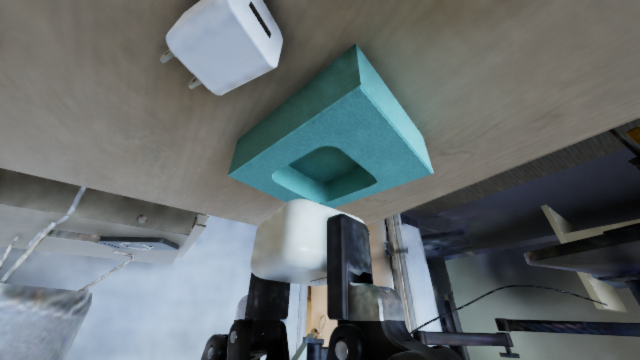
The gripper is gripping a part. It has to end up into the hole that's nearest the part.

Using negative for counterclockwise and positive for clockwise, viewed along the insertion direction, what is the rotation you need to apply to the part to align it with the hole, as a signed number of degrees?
+13.6°
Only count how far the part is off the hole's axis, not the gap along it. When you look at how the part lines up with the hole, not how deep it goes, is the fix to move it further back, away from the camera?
Yes
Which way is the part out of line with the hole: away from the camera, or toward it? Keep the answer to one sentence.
It is out of line toward the camera.
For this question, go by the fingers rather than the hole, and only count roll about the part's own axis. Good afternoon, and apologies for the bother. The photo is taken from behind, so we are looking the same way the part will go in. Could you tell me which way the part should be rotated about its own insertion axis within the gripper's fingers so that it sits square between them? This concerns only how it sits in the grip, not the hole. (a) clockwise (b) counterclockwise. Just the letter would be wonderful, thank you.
a
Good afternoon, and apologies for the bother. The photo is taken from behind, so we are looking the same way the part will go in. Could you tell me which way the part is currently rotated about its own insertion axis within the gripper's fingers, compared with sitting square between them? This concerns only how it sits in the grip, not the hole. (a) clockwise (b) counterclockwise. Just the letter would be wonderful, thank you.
b
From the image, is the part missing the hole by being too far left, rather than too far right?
Yes
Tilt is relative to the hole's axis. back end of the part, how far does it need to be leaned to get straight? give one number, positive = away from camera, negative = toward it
+1.9°
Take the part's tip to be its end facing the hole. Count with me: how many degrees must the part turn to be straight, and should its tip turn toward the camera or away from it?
1.9 degrees, toward the camera.
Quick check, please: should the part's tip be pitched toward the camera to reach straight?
Yes
